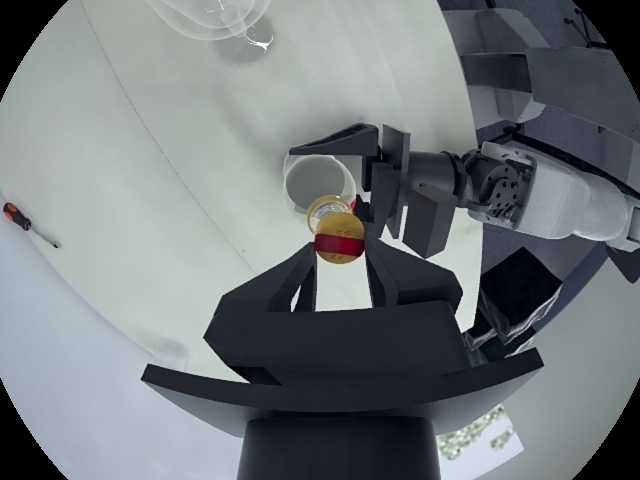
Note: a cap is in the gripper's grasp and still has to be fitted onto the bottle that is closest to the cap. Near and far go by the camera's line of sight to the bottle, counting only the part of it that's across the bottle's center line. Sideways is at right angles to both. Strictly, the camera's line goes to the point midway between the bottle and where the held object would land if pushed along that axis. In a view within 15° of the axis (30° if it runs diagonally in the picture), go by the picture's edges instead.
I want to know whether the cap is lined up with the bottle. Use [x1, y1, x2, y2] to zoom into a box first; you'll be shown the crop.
[270, 170, 370, 270]
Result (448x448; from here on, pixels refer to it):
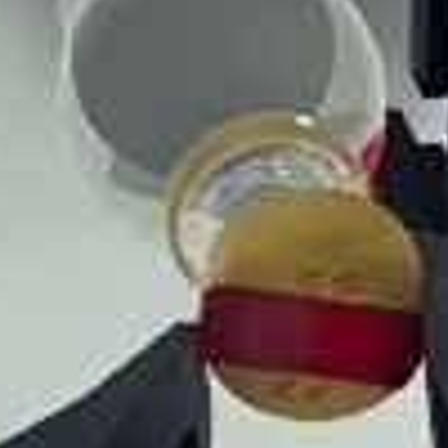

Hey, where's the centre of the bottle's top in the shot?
(288, 267)

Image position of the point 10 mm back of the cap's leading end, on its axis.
(313, 325)

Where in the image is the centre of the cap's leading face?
(312, 283)

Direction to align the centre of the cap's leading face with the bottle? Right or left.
left

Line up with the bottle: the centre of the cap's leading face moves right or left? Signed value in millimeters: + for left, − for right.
2.1

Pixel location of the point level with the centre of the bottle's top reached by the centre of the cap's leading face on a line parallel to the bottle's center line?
(303, 262)

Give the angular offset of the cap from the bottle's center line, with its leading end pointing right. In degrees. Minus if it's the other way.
12

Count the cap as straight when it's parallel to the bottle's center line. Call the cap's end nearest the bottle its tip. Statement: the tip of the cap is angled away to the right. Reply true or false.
true

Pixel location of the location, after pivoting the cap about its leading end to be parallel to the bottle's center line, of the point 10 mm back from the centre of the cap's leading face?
(330, 323)

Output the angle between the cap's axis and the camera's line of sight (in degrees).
33 degrees

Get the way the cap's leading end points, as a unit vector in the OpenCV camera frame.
[0.06, -0.56, 0.82]
